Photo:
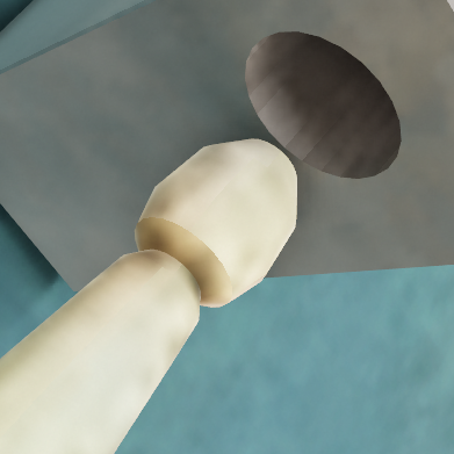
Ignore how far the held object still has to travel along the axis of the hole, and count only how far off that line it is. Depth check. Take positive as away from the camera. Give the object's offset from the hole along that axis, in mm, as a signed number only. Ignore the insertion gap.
+8.7
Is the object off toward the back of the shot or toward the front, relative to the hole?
Toward the back
